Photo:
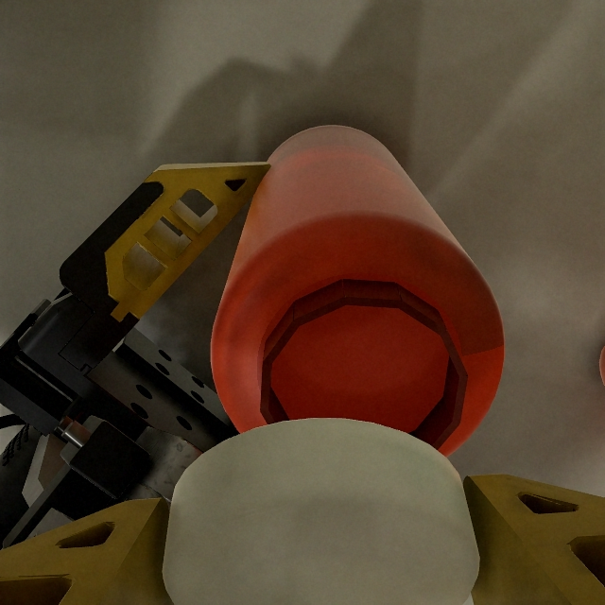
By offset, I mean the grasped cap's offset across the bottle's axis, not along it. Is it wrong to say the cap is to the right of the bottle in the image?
Yes

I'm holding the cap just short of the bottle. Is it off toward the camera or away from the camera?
It's off away from the camera.

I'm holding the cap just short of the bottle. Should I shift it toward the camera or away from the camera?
I should shift it toward the camera.

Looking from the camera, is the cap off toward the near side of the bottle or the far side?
Far side

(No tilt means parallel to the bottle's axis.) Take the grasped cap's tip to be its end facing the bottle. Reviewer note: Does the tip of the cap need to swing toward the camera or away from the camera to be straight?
The tip needs to swing 21° away from the camera.
